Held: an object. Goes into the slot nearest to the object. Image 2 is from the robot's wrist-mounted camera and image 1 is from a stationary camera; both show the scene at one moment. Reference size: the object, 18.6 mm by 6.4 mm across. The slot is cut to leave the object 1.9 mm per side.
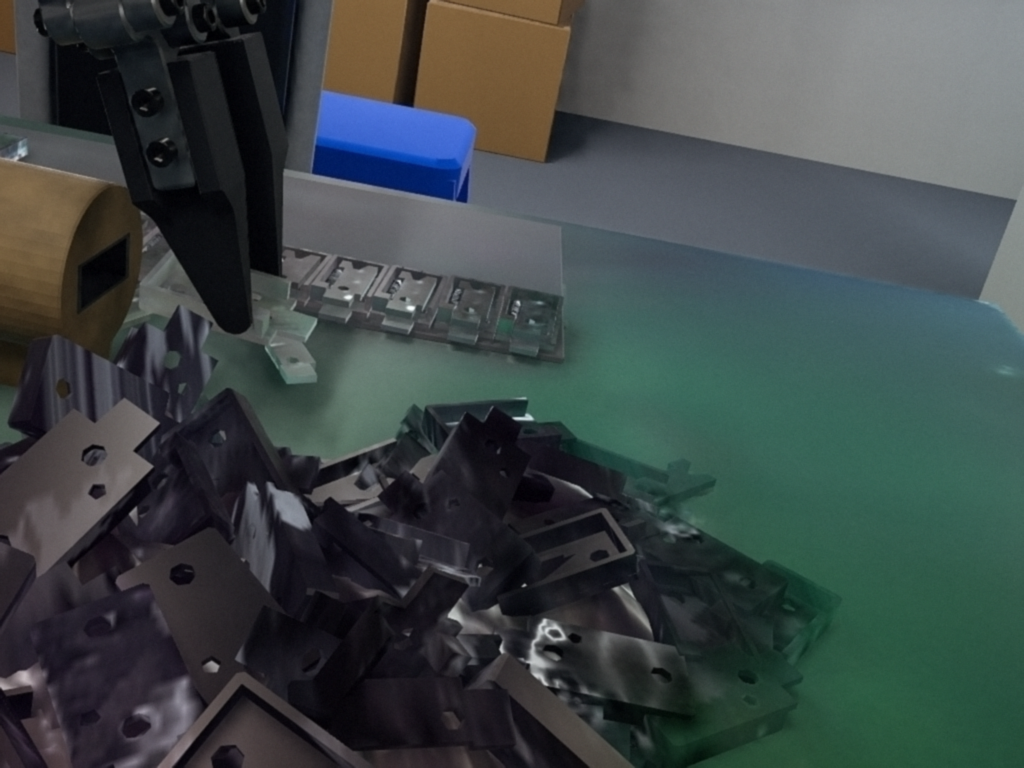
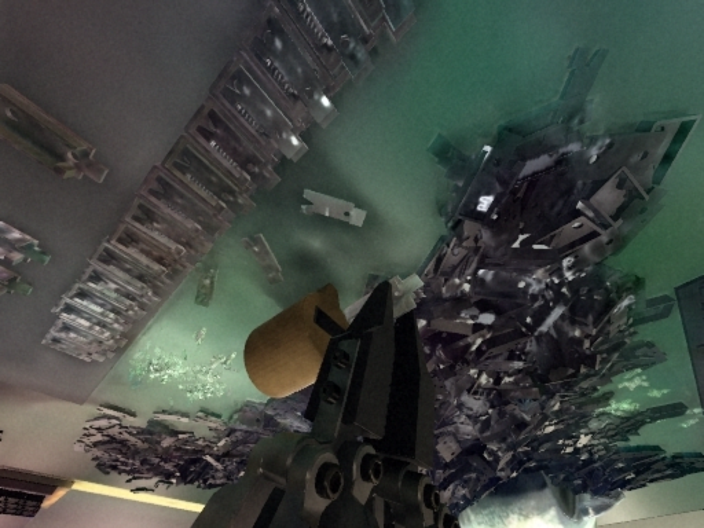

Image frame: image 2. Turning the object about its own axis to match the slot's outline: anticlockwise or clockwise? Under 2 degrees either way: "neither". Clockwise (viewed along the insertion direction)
Clockwise
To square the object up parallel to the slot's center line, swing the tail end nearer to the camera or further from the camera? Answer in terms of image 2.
Nearer
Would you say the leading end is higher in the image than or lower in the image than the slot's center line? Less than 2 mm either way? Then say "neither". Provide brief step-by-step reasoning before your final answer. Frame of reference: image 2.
Leading end at [355, 323], slot at [331, 326]
Gap along the axis ≈ 13.6 mm
Pushed straight in, it lands at [334, 334]
Its miss has a component of 8.3 px toward the bottom of the picture
Scale that way ≈ 1.97 px/mm
Offset = 8.3 / 1.97 = 4.2 mm
So: Lower
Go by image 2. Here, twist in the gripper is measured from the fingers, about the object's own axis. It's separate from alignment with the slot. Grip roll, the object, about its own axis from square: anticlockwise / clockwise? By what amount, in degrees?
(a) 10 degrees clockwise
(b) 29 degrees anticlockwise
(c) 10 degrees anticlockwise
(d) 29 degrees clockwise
c
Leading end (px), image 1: [155, 276]
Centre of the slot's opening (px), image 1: [104, 272]
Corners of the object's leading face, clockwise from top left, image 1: [172, 246], [171, 269], [137, 308], [137, 284]
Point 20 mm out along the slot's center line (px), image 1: [186, 290]
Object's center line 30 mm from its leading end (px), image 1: [279, 312]
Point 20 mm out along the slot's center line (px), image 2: [362, 309]
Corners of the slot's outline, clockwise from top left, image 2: [317, 307], [344, 330], [344, 346], [315, 322]
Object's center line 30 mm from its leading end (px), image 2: [407, 291]
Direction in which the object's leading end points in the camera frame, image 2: [-0.79, 0.56, 0.27]
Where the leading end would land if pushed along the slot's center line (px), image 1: [98, 263]
